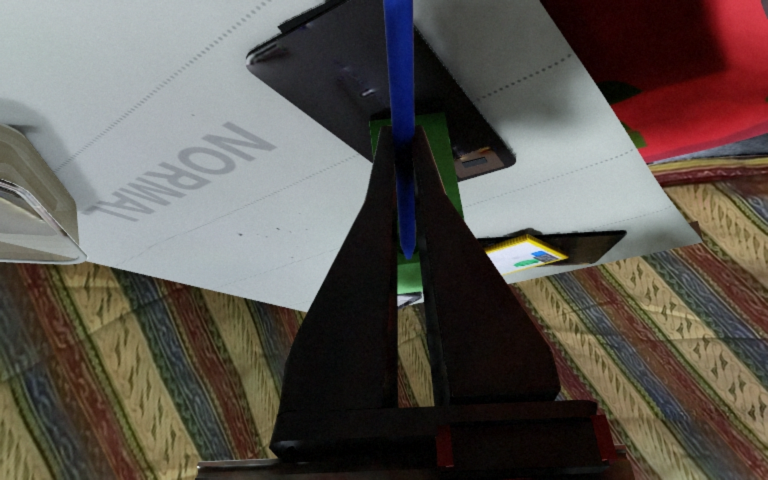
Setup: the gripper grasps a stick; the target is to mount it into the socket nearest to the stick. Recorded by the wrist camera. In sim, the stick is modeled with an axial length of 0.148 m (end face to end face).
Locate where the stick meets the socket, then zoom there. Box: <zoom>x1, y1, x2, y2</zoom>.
<zoom>330, 200, 450, 320</zoom>
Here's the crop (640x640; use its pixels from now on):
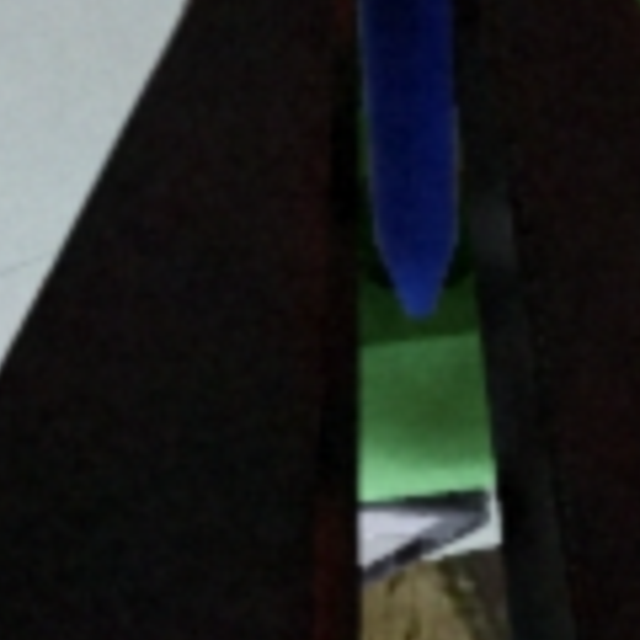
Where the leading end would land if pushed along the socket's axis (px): [419, 326]
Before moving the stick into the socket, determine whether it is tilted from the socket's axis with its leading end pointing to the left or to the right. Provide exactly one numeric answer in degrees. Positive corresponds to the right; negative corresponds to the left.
1
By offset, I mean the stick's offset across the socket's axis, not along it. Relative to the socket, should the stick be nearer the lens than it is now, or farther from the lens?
Farther
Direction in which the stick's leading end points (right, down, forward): [0.06, 0.49, 0.87]
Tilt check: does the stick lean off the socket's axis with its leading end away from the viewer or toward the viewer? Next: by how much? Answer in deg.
Toward, 8°
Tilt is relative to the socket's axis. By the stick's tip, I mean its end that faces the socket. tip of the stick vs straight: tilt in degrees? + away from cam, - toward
-8°
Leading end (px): [419, 311]
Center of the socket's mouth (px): [416, 224]
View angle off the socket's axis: 21°
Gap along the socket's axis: 3.6 mm
